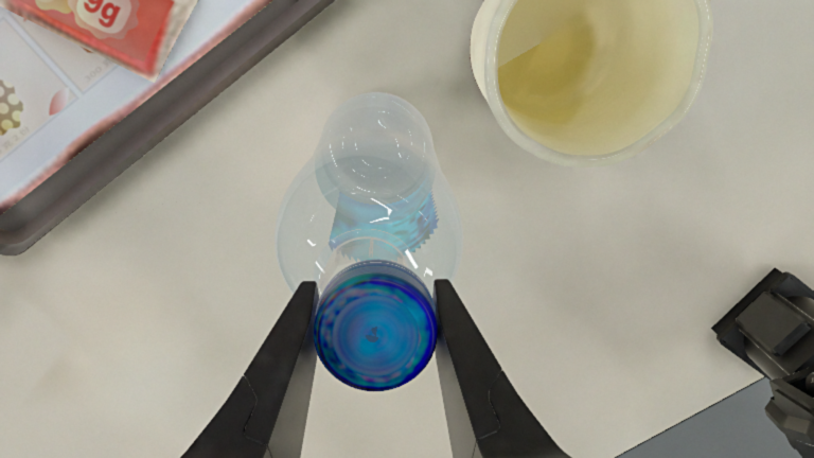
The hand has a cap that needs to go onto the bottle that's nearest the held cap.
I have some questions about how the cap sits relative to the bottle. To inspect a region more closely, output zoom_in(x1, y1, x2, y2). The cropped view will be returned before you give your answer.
zoom_in(240, 210, 450, 420)
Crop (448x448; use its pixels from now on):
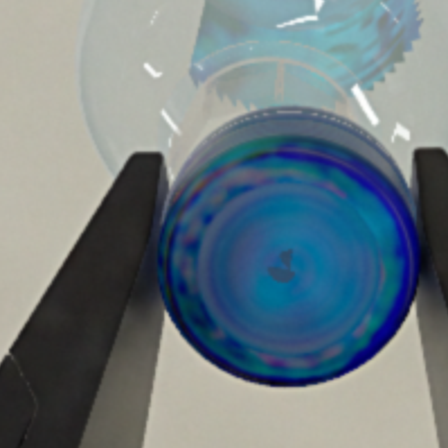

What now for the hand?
Tilt the cap's back end 10° further from the camera, pivoting on its leading end. Shift the cap 3.6 mm to the left and 1.8 mm nearer to the camera. Then slide it straight on.

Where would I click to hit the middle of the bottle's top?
(265, 185)

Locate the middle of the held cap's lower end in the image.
(290, 224)

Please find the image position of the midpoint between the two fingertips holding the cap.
(274, 173)

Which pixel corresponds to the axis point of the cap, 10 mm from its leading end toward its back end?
(289, 252)

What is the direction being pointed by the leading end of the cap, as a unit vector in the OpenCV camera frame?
[-0.04, -0.20, 0.98]

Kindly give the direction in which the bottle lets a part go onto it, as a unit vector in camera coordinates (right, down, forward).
[-0.03, -0.37, 0.93]

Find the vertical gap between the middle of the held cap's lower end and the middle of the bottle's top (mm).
6.8

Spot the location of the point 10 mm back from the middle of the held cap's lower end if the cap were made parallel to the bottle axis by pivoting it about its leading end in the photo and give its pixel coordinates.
(289, 265)

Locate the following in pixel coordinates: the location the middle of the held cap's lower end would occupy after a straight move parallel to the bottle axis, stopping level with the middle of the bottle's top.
(291, 198)
